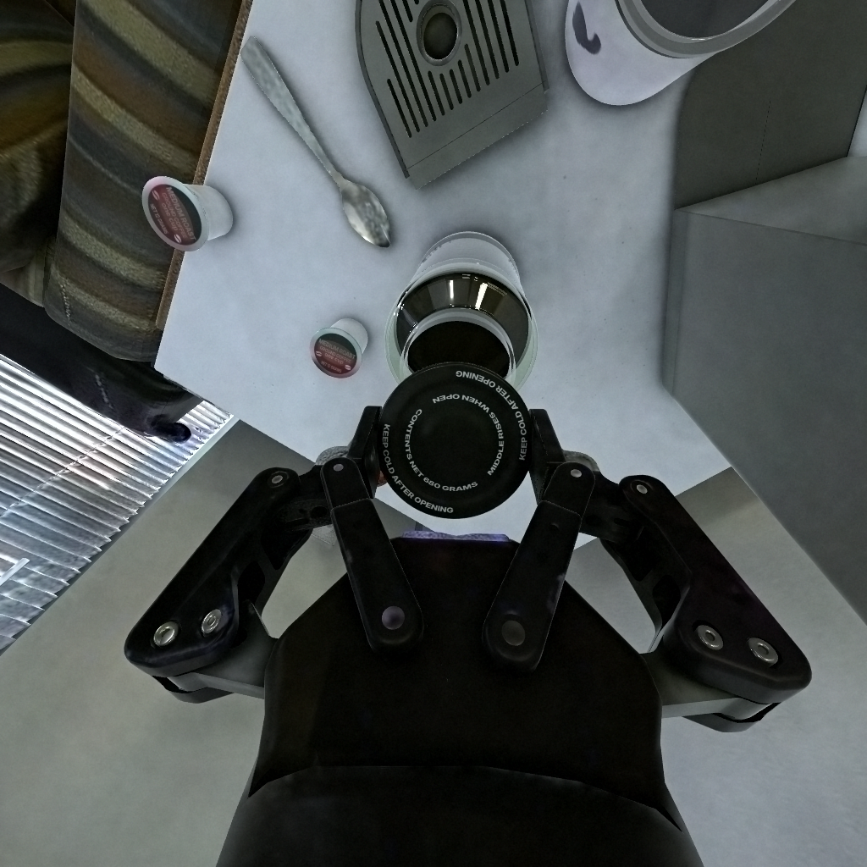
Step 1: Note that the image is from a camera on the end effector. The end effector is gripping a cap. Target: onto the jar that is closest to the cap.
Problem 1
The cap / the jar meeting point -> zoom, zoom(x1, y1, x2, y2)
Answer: zoom(280, 280, 600, 600)
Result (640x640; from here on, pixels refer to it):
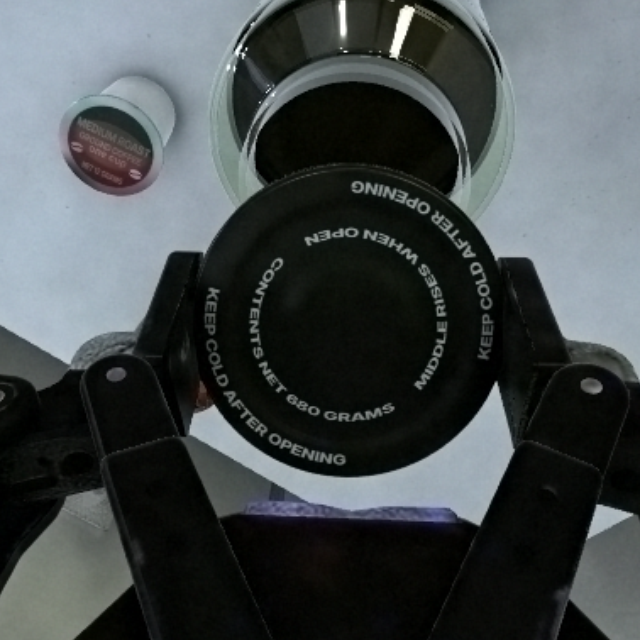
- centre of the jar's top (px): [352, 188]
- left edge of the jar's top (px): [236, 177]
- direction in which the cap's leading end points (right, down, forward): [0.04, -0.15, 0.99]
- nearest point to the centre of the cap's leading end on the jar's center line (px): [342, 278]
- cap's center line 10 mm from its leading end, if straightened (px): [344, 347]
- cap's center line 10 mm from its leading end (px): [347, 327]
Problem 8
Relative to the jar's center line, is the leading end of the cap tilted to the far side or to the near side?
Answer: far side
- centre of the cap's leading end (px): [346, 319]
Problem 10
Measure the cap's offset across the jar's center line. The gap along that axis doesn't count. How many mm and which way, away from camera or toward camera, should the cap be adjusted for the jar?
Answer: 10.4 mm toward the camera.
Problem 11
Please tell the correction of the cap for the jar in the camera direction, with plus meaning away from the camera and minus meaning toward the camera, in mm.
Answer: -10.4 mm
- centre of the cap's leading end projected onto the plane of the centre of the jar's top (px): [355, 224]
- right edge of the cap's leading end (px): [500, 334]
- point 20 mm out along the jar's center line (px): [348, 226]
